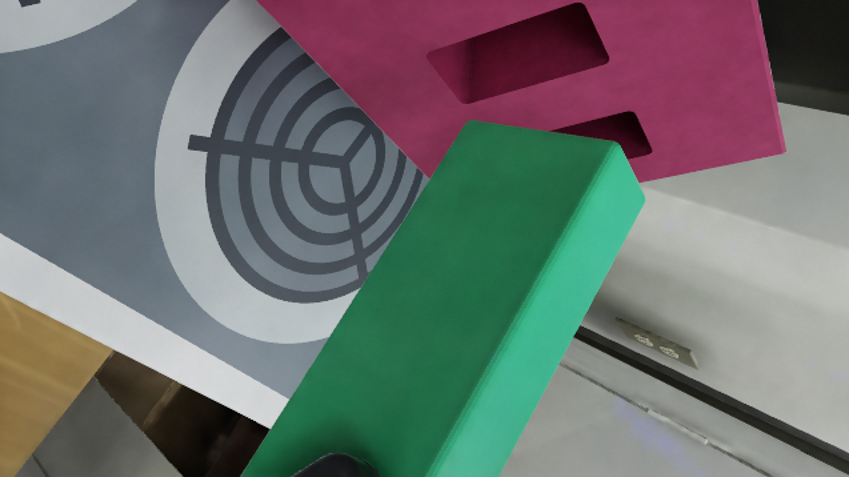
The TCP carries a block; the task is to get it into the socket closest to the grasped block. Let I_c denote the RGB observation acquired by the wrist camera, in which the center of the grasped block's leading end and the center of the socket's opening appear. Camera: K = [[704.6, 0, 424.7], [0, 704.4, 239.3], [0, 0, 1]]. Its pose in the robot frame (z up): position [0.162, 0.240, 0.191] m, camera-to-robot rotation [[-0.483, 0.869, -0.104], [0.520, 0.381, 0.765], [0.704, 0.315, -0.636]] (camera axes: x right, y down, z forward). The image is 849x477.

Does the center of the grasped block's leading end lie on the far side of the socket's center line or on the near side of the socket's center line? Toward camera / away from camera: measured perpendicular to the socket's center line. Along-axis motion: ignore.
near side
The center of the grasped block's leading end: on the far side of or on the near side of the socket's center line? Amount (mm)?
5 mm to the near side
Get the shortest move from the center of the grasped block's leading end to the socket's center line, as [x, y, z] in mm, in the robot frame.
[4.1, 1.5, -6.6]
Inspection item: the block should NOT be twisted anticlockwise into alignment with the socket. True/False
True
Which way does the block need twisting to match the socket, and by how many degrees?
Clockwise, 2°
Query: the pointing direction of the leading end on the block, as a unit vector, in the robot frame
[-0.99, 0.15, -0.06]
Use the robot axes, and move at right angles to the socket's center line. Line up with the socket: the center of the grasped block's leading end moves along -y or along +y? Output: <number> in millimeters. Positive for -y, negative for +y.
-2
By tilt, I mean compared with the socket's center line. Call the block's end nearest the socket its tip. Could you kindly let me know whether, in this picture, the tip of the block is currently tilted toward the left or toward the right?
The tip is tilted toward the right.
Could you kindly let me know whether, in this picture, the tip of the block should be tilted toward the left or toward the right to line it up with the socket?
The tip should be tilted toward the left.
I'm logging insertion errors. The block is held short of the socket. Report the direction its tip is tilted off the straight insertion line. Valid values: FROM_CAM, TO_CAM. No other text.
TO_CAM
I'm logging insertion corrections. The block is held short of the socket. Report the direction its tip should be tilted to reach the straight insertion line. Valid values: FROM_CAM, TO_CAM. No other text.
FROM_CAM
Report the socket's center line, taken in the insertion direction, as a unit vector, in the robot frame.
[-0.85, 0.06, -0.52]
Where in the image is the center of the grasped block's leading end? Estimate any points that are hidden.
(554, 155)
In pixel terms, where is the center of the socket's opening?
(516, 58)
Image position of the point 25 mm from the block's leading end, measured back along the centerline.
(476, 289)
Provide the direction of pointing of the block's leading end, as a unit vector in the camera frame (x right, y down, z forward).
[0.51, -0.82, 0.26]
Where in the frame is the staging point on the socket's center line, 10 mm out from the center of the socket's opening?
(515, 102)
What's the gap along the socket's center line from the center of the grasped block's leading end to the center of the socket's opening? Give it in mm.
24 mm
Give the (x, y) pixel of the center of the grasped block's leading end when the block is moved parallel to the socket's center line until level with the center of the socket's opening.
(554, 38)
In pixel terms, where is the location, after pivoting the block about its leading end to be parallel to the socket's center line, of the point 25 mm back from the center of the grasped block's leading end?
(555, 302)
